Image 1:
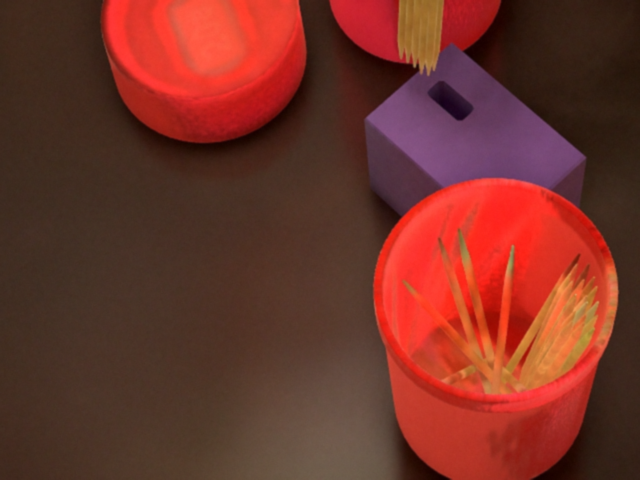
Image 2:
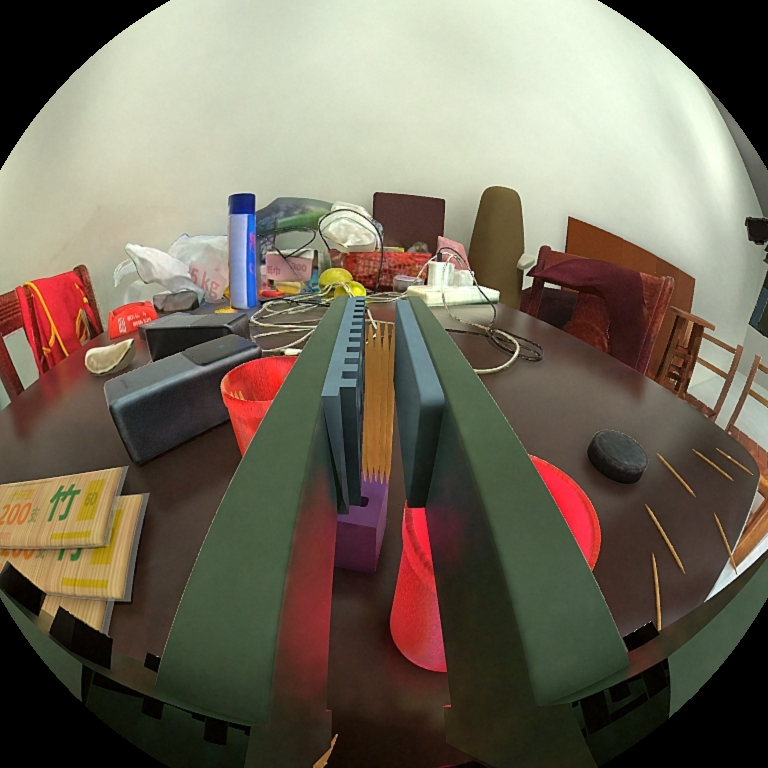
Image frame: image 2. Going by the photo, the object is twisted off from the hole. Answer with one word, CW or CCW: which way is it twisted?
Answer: CCW
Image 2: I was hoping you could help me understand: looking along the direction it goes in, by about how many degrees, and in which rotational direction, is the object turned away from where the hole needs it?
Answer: 5.8° counterclockwise
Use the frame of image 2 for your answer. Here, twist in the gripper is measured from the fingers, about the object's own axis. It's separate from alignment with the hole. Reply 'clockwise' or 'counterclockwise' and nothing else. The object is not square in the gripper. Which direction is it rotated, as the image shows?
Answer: clockwise
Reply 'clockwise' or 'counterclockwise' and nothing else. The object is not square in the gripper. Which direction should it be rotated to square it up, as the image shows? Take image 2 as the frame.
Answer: counterclockwise
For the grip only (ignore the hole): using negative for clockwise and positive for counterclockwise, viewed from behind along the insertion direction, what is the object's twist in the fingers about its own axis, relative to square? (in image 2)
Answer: -5.9°
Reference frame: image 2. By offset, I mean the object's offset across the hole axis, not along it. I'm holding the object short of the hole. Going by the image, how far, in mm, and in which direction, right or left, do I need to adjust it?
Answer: 9 mm, left
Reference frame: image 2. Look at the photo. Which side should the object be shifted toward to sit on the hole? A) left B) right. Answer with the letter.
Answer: A
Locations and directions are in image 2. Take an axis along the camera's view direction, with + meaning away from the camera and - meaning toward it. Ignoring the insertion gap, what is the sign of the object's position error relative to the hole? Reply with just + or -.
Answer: +
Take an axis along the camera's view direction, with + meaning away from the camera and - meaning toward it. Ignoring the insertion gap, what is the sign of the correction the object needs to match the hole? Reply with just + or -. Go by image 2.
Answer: -
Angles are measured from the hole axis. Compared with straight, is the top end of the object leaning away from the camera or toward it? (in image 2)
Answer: Toward
